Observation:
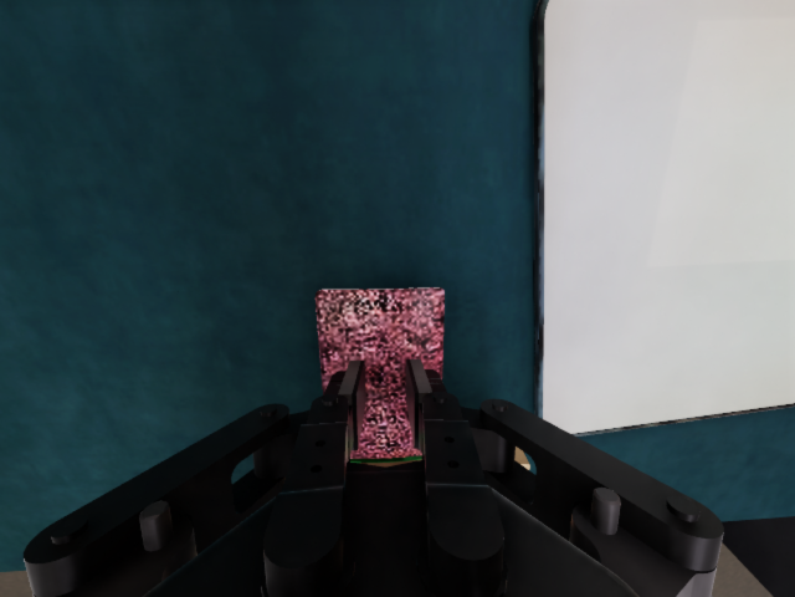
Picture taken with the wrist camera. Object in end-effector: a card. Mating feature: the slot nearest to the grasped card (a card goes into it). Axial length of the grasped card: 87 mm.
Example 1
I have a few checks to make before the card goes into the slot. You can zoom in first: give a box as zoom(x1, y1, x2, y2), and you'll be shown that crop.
zoom(260, 250, 540, 530)
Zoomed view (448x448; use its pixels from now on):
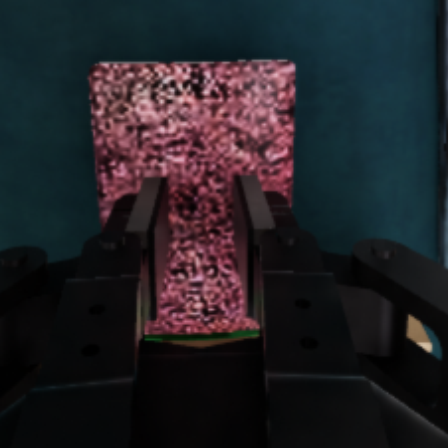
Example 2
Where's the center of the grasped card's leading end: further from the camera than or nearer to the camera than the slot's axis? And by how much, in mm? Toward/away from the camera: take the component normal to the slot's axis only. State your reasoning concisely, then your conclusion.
Leading end at [199, 331], slot at [197, 334]
Gap along the axis ≈ 0.7 mm
Pushed straight in, it lands at [199, 332]
Its miss has a component of 1.4 px further from the camera
Scale that way ≈ 2.47 px/mm
Offset = 1.4 / 2.47 = 0.6 mm
=> 0.6 mm further
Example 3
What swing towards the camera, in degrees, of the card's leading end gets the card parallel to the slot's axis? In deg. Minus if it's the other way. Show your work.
If it were straight, the card would be seen about 45° from end-on
It's seen about 49° from end-on
Its tail end leans 49 - 45 = 4° further from the camera, so its leading end points nearer to the camera
=> -4
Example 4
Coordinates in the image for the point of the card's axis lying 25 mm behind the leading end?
[197, 262]
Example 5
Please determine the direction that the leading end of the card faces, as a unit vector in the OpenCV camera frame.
[0.01, 0.96, 0.27]
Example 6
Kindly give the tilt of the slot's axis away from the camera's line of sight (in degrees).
45
